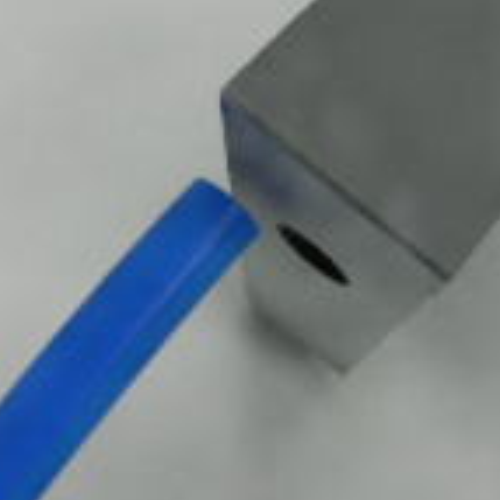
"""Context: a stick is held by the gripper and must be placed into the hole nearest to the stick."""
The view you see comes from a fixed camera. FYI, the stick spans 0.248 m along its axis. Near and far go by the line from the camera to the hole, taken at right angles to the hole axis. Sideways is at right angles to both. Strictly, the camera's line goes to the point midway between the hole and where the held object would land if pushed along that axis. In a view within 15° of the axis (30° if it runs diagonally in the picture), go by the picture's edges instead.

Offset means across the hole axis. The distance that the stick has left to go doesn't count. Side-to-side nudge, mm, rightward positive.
9.5 mm
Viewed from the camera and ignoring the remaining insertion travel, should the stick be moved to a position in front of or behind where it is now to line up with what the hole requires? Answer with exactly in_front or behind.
behind
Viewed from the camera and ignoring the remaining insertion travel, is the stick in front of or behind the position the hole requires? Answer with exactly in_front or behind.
in_front
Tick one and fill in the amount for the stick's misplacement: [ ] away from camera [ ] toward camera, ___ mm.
Toward camera, 6.4 mm
